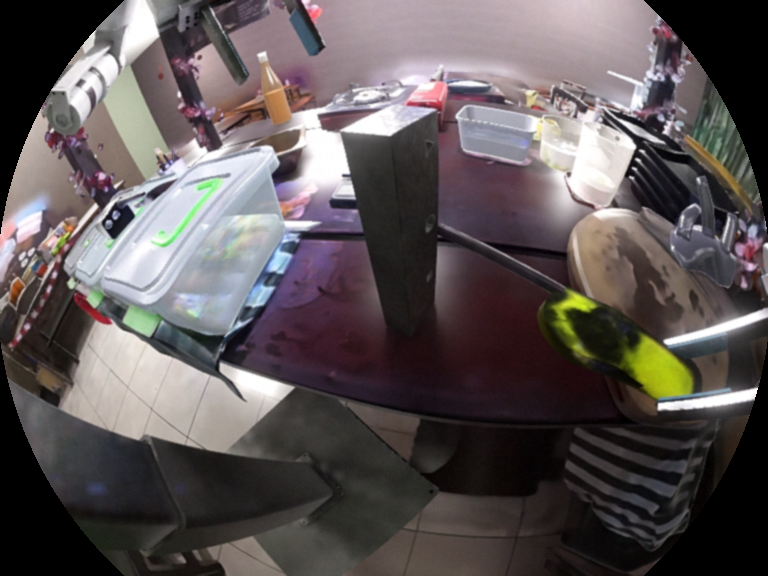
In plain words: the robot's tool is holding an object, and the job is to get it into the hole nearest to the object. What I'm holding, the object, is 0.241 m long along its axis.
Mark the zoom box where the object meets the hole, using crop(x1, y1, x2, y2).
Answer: crop(400, 190, 500, 290)
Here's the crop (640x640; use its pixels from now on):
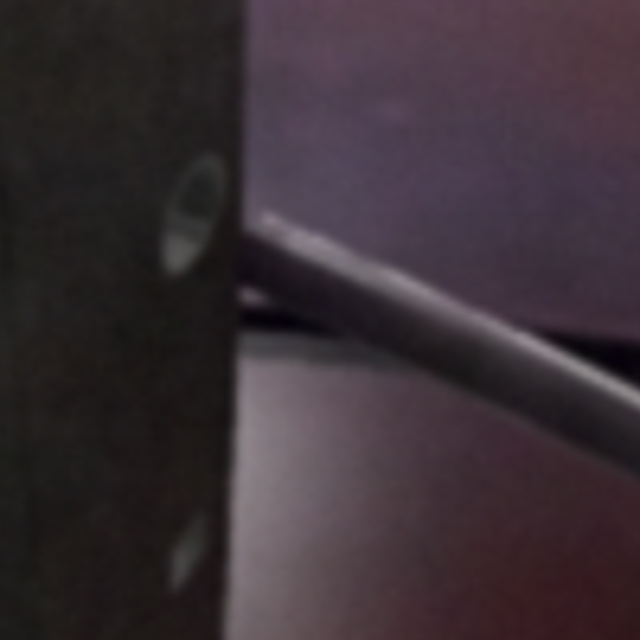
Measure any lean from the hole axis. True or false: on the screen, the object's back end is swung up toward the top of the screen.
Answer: False
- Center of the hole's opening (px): [192, 216]
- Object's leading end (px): [249, 249]
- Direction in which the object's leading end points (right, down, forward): [-0.81, -0.45, 0.37]
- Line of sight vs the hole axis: 69°
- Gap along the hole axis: 7 mm
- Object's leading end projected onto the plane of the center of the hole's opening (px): [193, 230]
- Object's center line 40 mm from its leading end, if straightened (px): [601, 383]
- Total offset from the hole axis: 2 mm
